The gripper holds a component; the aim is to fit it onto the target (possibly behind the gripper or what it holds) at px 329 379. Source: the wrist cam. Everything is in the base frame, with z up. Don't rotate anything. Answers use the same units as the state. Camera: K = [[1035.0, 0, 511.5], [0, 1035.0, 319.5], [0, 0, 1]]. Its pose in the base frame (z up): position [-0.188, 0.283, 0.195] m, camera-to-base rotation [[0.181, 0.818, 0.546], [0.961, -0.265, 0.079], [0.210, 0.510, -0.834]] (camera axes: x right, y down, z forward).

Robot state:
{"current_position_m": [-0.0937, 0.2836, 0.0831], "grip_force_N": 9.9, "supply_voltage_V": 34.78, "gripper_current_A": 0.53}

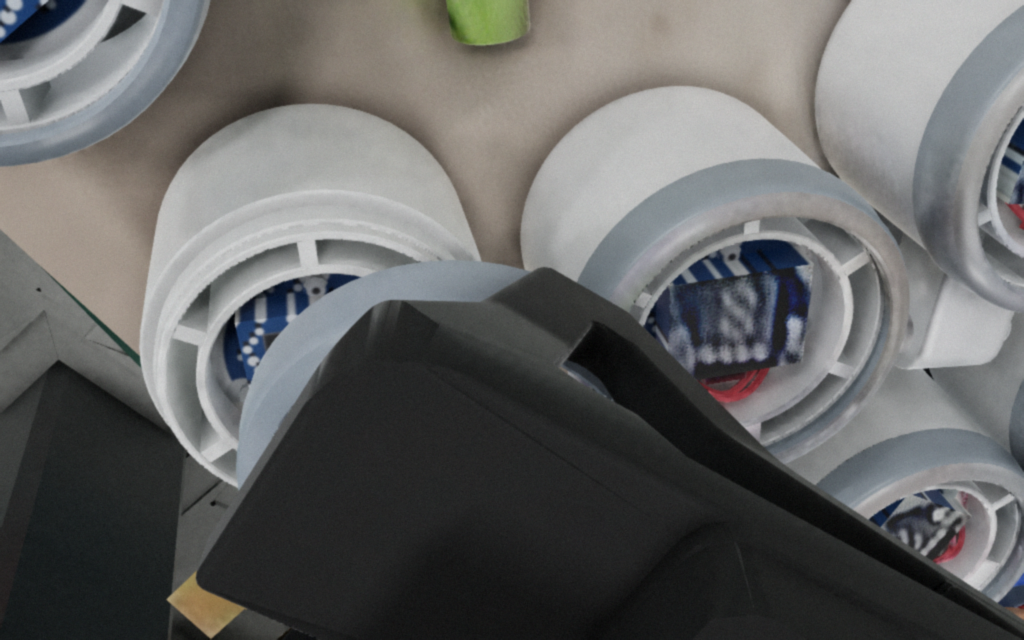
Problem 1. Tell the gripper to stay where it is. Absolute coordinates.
[-0.0937, 0.2836, 0.0831]
